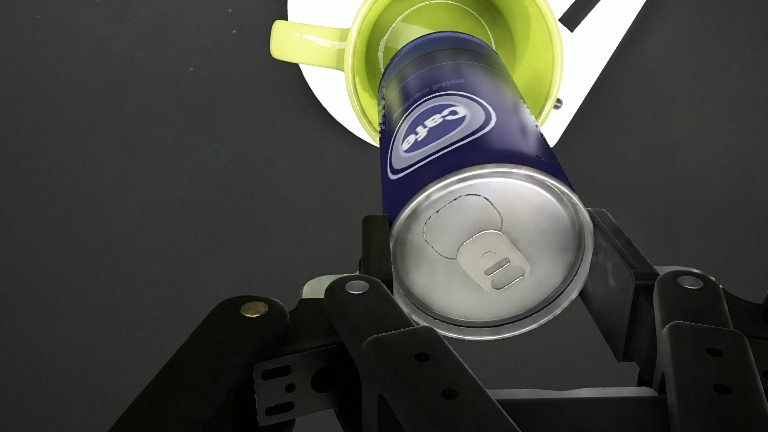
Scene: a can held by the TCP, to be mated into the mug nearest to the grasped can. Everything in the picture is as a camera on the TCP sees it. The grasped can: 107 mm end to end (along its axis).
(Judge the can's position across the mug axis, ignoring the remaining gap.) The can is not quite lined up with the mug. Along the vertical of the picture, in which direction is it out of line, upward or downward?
Downward

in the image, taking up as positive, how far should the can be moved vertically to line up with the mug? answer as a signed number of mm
+10.2 mm

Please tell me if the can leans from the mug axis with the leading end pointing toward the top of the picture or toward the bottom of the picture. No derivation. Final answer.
Up

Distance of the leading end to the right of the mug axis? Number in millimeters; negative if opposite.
-4.4

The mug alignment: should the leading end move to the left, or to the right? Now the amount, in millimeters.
Right, 4.4 mm

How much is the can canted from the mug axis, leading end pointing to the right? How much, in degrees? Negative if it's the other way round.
-2.5

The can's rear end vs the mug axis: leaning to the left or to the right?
Right
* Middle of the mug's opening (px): [453, 67]
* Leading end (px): [443, 96]

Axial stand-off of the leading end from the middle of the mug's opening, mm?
Hard to tell when looking along the axis: probably 5 to 33 mm. A look from the side would settle it.
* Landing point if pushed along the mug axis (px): [441, 94]
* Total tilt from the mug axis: 17.0°
